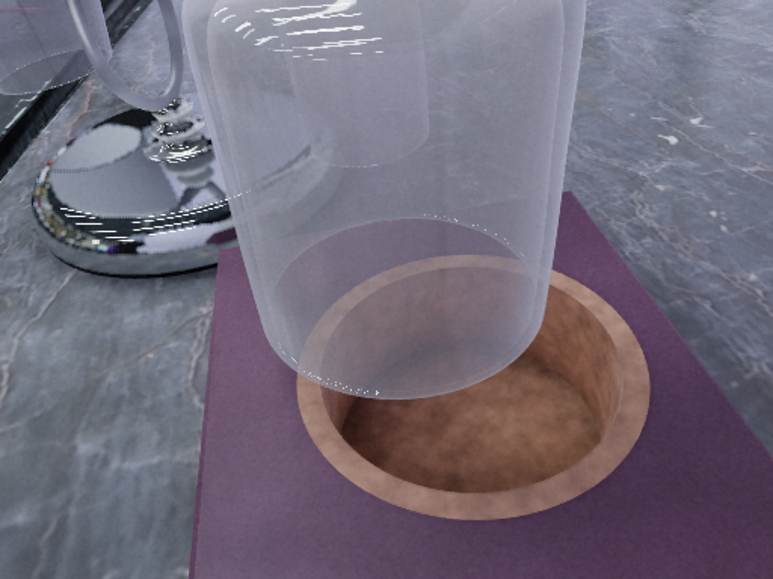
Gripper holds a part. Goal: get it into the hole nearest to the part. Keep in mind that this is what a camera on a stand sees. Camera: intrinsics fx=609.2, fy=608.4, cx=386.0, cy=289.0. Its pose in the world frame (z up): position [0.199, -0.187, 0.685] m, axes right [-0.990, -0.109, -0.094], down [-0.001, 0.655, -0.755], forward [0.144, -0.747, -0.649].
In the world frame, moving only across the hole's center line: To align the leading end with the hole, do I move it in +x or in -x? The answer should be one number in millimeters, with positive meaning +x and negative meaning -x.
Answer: -15.6
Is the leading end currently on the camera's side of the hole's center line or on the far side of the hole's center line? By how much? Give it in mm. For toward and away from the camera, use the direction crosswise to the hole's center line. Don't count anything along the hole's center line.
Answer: 13.3 mm to the far side
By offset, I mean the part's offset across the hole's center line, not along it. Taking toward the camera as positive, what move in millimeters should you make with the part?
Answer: 13.3 mm
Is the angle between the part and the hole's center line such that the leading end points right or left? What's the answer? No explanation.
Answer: left
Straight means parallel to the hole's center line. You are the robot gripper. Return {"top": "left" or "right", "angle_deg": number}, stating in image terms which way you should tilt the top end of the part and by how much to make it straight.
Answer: {"top": "left", "angle_deg": 2}
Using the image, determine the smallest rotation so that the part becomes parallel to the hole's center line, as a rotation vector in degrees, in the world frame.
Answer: [-1, 1, 0]
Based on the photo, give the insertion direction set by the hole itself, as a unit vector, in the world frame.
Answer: [0.00, 0.00, -1.00]
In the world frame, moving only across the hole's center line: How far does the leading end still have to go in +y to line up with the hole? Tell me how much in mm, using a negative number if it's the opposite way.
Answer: +11.9
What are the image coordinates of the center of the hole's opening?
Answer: (466, 359)
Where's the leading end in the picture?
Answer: (401, 292)
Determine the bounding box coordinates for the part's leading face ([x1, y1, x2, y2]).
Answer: [261, 215, 545, 401]
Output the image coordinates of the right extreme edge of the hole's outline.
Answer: (617, 351)
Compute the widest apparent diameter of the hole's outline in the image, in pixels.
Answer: 302
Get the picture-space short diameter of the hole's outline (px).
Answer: 225
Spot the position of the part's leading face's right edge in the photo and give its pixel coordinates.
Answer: (543, 286)
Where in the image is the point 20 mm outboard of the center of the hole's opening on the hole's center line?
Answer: (465, 295)
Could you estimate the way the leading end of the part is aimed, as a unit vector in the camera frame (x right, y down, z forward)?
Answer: [0.07, 0.77, 0.64]
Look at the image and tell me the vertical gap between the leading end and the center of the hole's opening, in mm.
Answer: 10.7
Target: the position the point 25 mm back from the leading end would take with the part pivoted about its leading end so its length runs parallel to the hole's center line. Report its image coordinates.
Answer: (392, 204)
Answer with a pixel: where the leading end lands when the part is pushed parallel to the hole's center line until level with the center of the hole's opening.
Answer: (404, 323)
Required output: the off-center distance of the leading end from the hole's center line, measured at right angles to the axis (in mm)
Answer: 19.6
